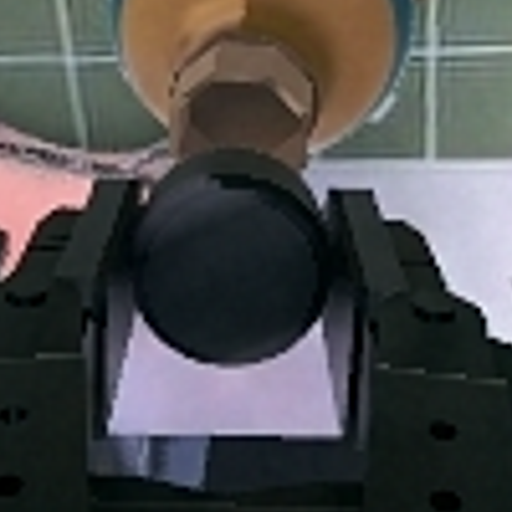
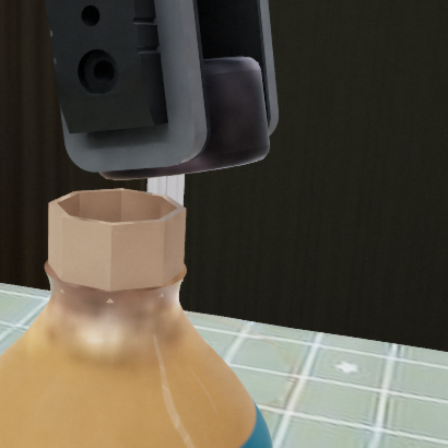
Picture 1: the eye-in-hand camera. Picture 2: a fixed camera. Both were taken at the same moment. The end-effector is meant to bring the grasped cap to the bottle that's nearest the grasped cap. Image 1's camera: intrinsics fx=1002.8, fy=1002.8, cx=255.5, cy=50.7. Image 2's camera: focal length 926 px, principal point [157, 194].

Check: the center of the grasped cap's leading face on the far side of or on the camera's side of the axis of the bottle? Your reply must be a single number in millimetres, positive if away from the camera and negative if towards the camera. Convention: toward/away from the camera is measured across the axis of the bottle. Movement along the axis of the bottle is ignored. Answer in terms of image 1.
+12.6

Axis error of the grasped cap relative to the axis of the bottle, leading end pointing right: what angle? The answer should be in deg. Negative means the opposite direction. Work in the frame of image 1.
-3

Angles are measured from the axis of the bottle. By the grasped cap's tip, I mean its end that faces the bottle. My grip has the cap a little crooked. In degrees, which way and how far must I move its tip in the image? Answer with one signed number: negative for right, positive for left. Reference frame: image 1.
-3°

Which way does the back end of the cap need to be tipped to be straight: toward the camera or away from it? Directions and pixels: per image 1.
The back end needs to be tipped away from the camera.

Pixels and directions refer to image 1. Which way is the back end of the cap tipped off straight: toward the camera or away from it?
The back end is tipped toward the camera.
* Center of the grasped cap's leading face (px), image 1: [231, 231]
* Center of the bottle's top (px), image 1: [237, 137]
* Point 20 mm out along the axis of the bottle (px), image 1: [224, 206]
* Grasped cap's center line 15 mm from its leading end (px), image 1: [230, 270]
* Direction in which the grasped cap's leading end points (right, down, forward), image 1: [-0.02, -0.20, 0.98]
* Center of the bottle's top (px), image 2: [117, 205]
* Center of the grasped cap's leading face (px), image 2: [184, 169]
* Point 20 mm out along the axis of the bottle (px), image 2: [120, 94]
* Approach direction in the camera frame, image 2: [-0.04, 0.96, 0.26]
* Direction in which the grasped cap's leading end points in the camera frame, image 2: [0.14, 0.99, 0.08]
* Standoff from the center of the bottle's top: 8.4 mm
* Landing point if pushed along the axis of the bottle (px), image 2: [182, 215]
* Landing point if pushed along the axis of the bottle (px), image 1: [236, 202]
